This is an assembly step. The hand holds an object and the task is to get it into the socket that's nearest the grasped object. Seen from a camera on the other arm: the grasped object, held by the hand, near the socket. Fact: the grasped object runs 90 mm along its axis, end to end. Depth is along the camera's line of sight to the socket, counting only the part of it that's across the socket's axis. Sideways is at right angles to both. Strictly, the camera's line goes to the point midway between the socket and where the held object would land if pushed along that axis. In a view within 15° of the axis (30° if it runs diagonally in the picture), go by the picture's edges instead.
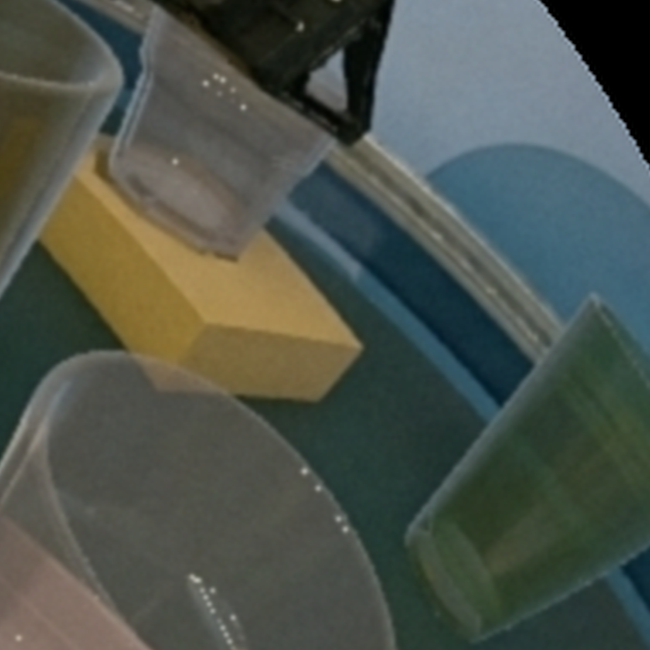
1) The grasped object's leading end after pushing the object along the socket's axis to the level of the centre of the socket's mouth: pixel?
[171, 209]

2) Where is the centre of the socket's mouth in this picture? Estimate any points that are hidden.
[167, 203]

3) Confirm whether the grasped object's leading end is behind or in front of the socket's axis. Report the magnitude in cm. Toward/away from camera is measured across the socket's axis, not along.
Can't tell exactly from this view: probably between 1.60 cm in front and 0.40 cm behind. A closer look or another angle would help.

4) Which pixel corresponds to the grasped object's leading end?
[174, 204]

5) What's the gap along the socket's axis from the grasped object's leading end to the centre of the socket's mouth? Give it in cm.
0.26 cm

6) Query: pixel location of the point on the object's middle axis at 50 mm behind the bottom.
[225, 111]

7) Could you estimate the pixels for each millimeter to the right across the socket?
2.5
